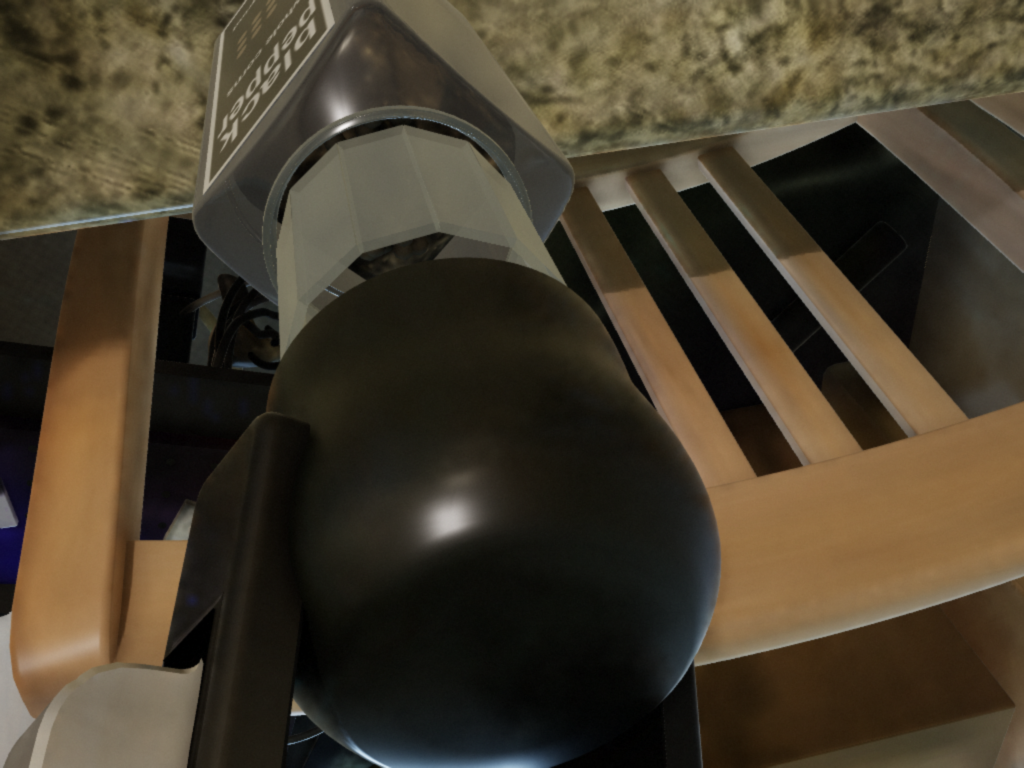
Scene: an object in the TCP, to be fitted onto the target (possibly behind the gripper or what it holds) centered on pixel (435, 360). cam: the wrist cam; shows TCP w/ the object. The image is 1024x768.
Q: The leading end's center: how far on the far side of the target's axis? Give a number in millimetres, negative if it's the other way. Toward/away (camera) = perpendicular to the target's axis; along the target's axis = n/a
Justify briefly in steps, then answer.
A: Leading end at (449, 414), target at (435, 360)
Gap along the axis ≈ 8.6 mm
Pushed straight on, it lands at (438, 378)
Its miss has a component of 18.1 px to the far side
Scale that way ≈ 6.1 px/mm
Offset = 18.1 / 6.1 = 3.0 mm
Answer: 3.0
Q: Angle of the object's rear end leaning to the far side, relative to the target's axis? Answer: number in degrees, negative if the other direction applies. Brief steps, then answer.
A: Leading end at (449, 414)
30 mm back along its center line: (497, 587)
If it were straight, that would be at (494, 577)
The difference has a component of 10.1 px to the far side
At about 6.63 px/mm, that's 10.1 / 6.63 = 1.5 mm
Its rear end leans asin(1.5 / 30) = 3° that way, so its leading end points to the near side
Answer: 3
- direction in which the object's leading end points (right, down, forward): [-0.22, -0.59, 0.78]
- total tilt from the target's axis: 3 deg
